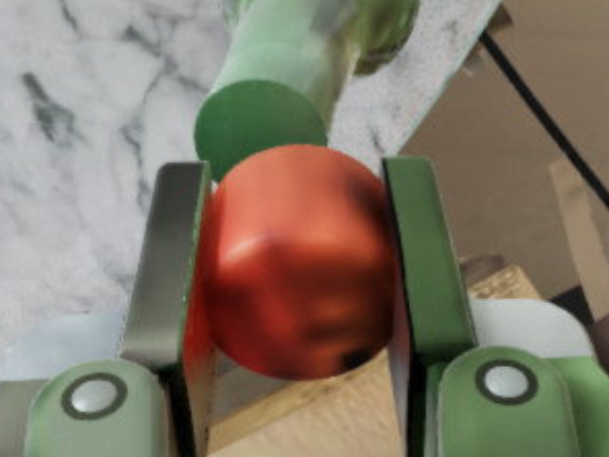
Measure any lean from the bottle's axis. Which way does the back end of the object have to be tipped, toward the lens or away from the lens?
Toward the lens
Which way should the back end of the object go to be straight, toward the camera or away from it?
Toward the camera, by 7°.
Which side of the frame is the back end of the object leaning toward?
Right
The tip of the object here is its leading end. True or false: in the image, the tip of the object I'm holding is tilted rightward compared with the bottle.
False
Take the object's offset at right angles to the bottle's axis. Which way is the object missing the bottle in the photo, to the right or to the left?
It's missing it to the right.
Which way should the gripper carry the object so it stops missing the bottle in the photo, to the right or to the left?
It should carry it to the left.
